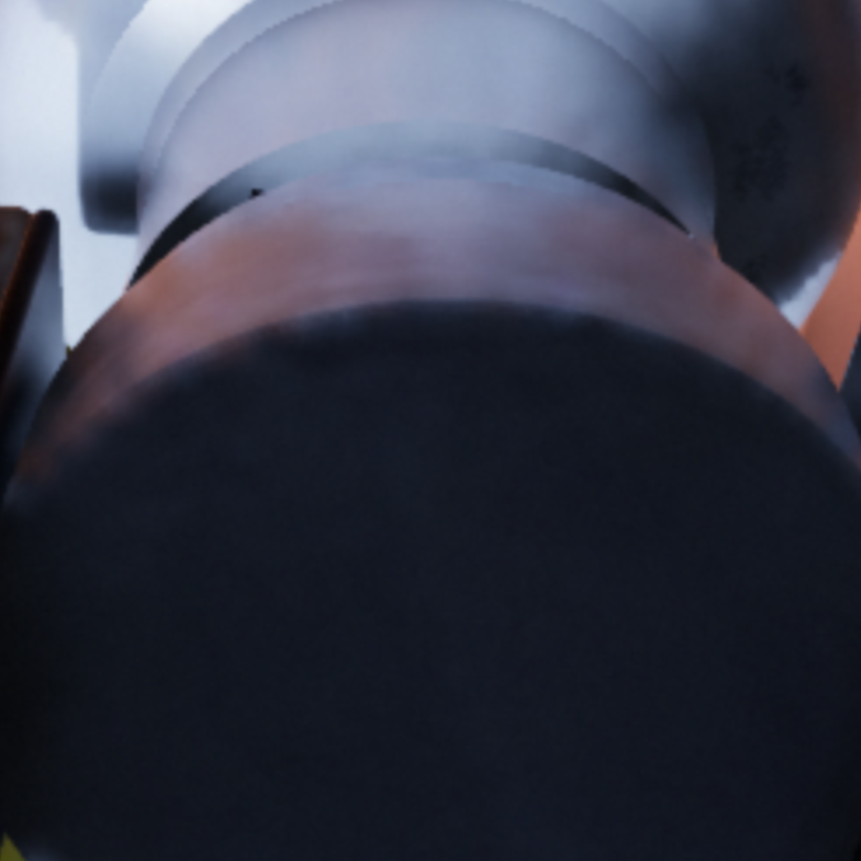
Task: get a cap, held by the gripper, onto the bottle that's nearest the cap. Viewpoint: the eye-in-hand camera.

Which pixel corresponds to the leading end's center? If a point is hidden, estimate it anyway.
[435, 501]

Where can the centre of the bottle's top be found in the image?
[423, 399]

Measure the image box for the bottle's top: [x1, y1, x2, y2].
[108, 118, 743, 617]

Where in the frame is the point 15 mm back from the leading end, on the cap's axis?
[441, 709]

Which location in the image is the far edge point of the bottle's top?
[423, 618]

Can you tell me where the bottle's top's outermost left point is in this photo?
[109, 398]

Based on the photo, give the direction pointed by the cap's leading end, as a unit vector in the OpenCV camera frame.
[0.01, -0.52, 0.85]

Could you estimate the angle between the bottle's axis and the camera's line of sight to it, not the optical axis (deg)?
39°

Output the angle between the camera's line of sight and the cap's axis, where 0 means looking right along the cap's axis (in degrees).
35°

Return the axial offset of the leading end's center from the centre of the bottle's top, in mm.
5.3 mm

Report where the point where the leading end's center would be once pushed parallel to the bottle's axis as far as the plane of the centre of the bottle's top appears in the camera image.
[435, 432]

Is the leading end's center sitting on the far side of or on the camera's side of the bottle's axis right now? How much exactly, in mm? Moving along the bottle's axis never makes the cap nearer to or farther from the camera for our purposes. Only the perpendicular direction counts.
far side, 2.2 mm

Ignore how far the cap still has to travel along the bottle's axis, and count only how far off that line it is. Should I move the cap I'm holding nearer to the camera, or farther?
I should move it nearer.

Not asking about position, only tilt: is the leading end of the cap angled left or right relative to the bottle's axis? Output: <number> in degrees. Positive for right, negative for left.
-1

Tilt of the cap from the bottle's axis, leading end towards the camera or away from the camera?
away

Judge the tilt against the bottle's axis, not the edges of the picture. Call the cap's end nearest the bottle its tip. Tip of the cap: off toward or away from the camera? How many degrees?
Away, 8°

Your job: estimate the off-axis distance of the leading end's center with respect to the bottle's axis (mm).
2.3 mm

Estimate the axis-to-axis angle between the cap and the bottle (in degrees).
8°
